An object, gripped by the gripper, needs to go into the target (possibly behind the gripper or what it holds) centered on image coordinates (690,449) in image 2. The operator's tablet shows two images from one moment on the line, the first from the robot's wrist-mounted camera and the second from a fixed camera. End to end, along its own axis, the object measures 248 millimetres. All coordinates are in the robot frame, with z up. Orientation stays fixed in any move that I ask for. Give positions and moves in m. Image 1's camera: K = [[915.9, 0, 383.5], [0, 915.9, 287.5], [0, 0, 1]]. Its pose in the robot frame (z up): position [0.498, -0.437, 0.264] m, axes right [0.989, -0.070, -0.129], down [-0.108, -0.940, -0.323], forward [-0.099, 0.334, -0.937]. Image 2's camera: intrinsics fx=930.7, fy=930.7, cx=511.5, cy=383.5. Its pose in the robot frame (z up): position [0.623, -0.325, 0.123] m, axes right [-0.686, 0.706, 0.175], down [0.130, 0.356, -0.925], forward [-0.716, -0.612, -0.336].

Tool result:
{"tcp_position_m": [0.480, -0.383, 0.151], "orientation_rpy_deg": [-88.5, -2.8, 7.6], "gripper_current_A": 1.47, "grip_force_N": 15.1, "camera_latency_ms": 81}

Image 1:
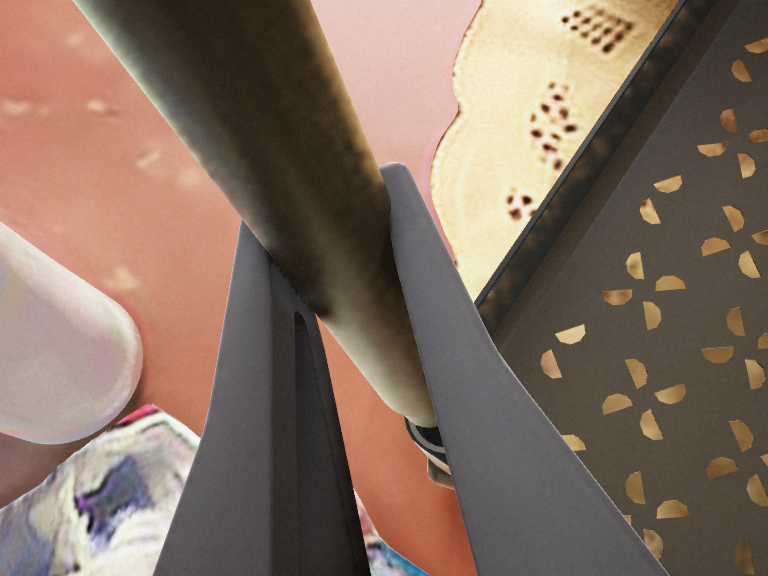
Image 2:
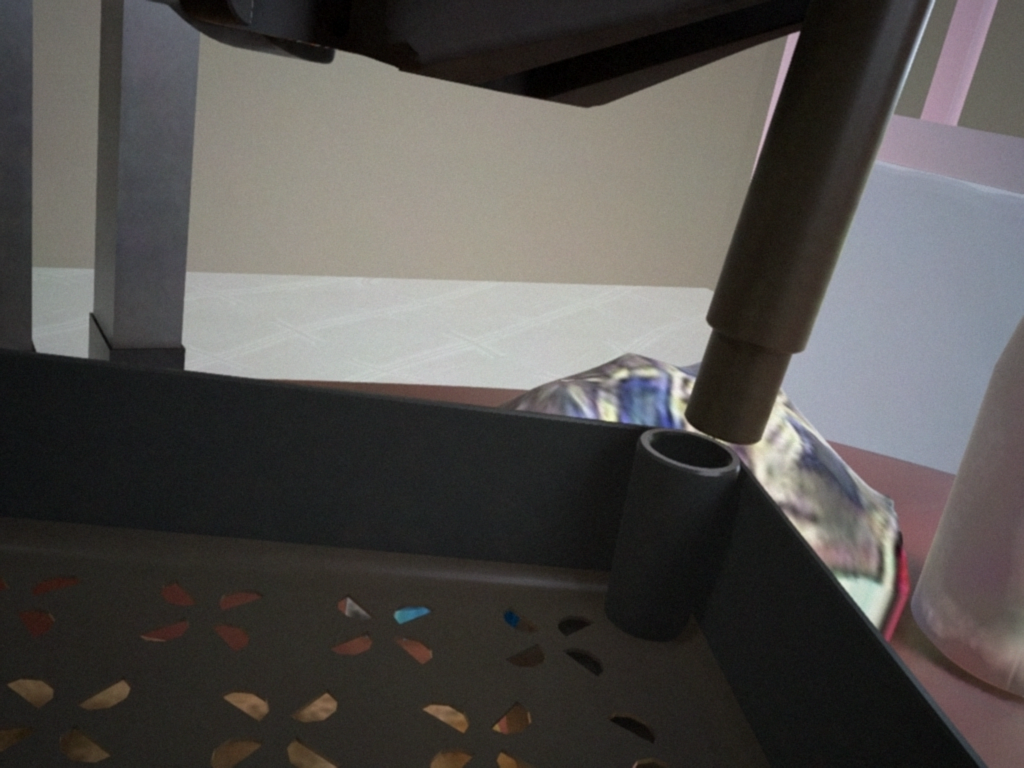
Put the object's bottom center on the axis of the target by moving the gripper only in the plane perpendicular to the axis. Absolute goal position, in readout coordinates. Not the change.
[0.483, -0.386, 0.151]
